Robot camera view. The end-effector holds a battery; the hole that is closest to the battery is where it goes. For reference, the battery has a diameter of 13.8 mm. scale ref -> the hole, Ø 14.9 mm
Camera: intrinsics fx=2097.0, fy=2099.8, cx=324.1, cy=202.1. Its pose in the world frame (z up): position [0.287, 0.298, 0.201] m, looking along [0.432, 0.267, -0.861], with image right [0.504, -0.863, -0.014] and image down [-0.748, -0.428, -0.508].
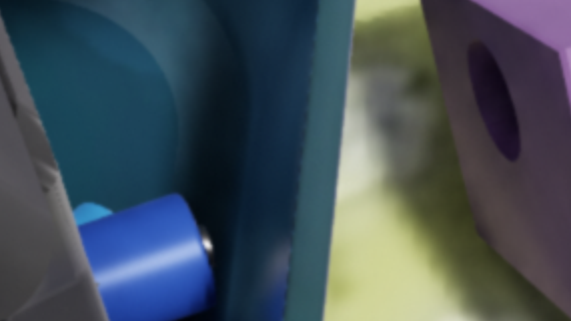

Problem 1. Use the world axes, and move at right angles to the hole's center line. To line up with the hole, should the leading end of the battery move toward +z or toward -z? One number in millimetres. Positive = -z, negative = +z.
-7.5
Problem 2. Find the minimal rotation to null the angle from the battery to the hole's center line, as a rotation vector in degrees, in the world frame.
[0, 0, 0]
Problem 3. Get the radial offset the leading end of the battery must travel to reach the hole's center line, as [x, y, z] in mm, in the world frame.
[1.1, 1.3, 7.5]
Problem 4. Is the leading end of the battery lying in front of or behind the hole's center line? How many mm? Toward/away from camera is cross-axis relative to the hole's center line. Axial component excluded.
5.7 mm behind
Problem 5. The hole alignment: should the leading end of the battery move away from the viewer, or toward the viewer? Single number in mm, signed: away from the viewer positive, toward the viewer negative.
-5.7
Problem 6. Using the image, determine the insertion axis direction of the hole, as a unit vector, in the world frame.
[0.78, -0.62, 0.00]
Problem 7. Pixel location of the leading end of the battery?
(210, 244)
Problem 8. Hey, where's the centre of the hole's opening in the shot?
(493, 100)
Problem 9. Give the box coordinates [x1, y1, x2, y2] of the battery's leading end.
[191, 192, 229, 296]
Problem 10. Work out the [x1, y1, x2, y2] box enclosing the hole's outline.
[467, 38, 520, 161]
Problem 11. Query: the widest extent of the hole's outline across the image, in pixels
130
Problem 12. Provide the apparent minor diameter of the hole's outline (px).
34
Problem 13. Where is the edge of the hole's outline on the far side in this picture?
(477, 106)
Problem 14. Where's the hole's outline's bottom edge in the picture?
(514, 161)
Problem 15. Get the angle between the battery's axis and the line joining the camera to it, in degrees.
83
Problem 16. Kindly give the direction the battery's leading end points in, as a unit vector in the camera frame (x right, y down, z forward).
[0.93, -0.32, 0.18]
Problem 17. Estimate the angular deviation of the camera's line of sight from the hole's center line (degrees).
75
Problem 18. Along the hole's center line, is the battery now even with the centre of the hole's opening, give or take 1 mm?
no
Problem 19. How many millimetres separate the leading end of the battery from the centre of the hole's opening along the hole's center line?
35.8 mm
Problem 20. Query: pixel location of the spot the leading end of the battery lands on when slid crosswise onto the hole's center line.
(201, 199)
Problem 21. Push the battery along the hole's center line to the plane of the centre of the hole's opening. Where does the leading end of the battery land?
(495, 146)
